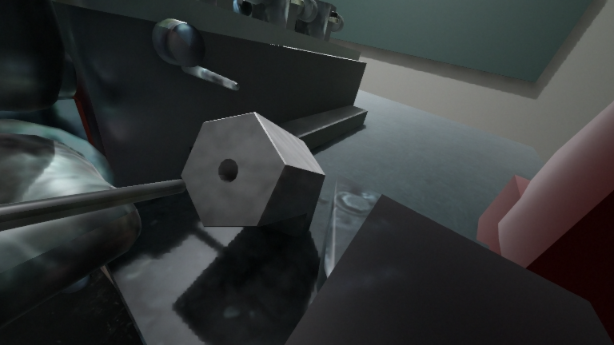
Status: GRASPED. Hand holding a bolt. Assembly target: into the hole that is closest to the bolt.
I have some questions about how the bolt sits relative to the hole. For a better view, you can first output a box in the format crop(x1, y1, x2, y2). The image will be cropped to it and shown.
crop(20, 70, 270, 320)
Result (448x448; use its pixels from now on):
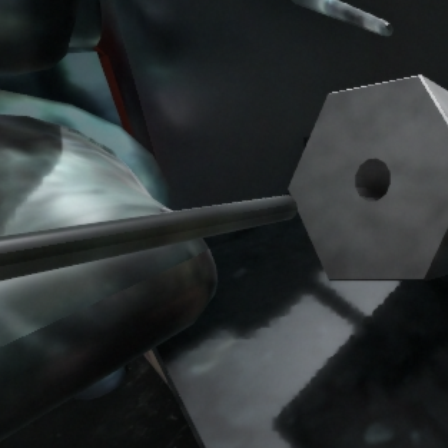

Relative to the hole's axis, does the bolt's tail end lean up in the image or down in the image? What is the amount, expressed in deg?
Down, 10 degrees

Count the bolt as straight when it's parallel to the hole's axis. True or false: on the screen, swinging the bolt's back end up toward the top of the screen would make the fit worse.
False

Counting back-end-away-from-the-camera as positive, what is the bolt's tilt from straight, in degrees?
-4 degrees

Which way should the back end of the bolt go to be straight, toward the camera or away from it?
Away from the camera, by 4°.

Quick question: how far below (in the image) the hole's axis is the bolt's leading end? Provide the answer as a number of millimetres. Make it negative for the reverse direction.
6.2

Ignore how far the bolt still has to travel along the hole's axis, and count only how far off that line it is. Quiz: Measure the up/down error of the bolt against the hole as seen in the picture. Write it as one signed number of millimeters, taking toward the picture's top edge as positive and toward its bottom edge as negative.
-6.2 mm

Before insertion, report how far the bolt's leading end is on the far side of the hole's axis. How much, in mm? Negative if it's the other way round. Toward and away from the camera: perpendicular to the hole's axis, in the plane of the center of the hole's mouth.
8.4

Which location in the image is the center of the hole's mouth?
(372, 179)

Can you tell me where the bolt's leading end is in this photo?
(290, 206)

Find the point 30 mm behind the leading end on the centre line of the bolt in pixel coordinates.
(55, 248)

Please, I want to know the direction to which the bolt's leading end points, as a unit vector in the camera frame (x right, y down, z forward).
[0.28, -0.09, 0.95]

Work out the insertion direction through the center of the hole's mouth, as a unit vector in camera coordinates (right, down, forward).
[0.34, 0.08, 0.94]

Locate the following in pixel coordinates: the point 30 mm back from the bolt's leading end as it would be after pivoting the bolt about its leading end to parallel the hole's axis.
(46, 200)

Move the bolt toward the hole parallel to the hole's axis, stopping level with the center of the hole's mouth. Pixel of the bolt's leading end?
(335, 208)
